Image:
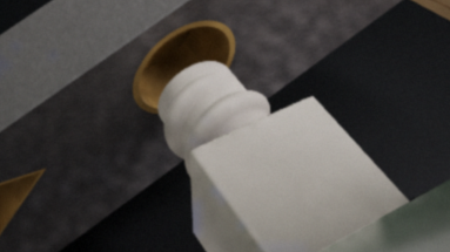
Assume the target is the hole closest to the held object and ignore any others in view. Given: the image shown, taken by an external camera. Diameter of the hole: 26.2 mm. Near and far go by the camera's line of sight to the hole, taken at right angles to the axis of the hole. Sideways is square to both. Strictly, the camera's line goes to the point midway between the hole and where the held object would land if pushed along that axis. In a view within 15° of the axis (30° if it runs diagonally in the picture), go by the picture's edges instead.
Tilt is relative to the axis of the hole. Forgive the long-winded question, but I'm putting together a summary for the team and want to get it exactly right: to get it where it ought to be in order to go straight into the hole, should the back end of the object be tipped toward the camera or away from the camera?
Away
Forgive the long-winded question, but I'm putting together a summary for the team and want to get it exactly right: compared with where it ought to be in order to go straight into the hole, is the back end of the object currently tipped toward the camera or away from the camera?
Toward
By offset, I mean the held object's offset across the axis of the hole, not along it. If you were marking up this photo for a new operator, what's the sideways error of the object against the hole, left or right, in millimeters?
Left, 2 mm
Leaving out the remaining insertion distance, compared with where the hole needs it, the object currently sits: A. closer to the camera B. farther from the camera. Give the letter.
A
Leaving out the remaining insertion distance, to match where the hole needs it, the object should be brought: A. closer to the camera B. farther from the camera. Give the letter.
B
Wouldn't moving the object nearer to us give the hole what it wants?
No
